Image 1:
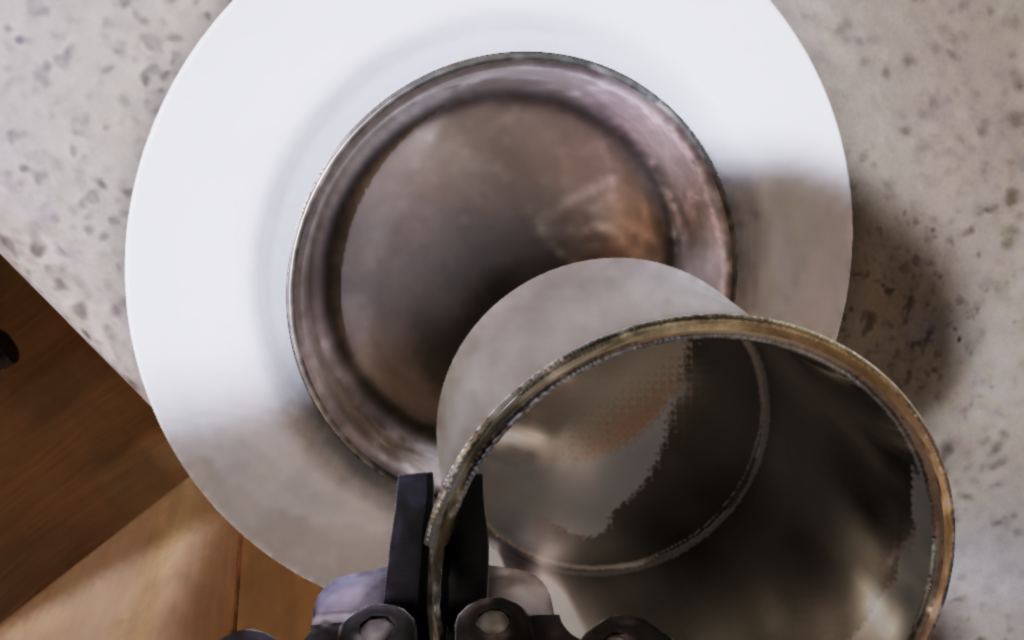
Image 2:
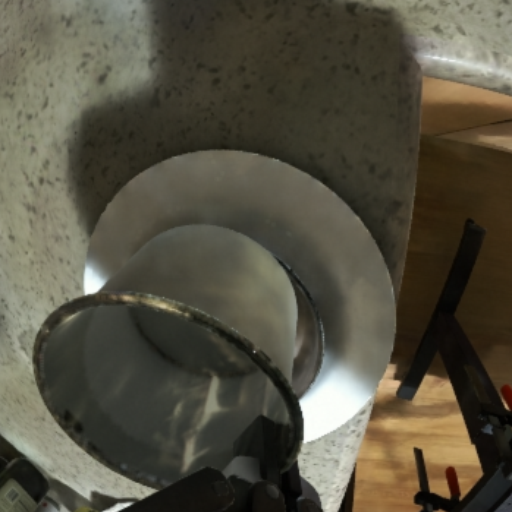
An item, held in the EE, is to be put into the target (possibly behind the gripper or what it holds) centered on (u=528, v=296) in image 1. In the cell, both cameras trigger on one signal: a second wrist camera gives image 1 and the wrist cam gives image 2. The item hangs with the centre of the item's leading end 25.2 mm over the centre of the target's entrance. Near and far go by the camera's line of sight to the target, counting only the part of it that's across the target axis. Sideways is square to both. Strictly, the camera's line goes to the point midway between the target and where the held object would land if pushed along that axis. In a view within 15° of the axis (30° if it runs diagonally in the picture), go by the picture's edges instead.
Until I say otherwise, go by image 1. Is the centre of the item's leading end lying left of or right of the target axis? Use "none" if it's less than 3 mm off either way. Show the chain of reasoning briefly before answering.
Leading end at (606, 422), target at (528, 296)
Gap along the axis ≈ 25.2 mm
Pushed straight in, it lands at (576, 392)
Its miss has a component of 49.5 px right
Scale that way ≈ 3.28 px/mm
Offset = 49.5 / 3.28 = 15.1 mm
=> right
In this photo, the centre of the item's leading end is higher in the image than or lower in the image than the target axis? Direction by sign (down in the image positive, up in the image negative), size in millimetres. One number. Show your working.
Leading end at (606, 422), target at (528, 296)
Gap along the axis ≈ 25.2 mm
Pushed straight in, it lands at (576, 392)
Its miss has a component of 99.7 px down in the image
Scale that way ≈ 3.28 px/mm
Offset = 99.7 / 3.28 = 30.4 mm
=> 30.4
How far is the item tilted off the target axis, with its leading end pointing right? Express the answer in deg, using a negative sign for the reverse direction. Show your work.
Leading end at (606, 422)
50 mm back along its center line: (654, 508)
If it were straight, that would be at (688, 506)
The difference has a component of 33.8 px left
At about 4.28 px/mm, that's 33.8 / 4.28 = 7.9 mm
Its tail end leans asin(7.9 / 50) = 9° that way, so its leading end points right
=> 9
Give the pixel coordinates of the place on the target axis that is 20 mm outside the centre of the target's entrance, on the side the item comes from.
(548, 313)
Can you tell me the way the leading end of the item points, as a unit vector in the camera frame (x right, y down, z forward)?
[-0.10, -0.25, 0.96]
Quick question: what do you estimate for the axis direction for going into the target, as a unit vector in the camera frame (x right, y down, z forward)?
[-0.26, -0.25, 0.93]
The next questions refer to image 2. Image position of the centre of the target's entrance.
(216, 339)
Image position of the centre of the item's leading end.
(207, 308)
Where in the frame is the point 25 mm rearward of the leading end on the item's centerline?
(195, 335)
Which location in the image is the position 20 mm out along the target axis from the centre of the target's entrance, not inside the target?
(204, 356)
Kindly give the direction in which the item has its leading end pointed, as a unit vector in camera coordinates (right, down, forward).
[0.12, -0.48, 0.87]
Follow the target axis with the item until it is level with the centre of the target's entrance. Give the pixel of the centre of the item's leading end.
(223, 291)
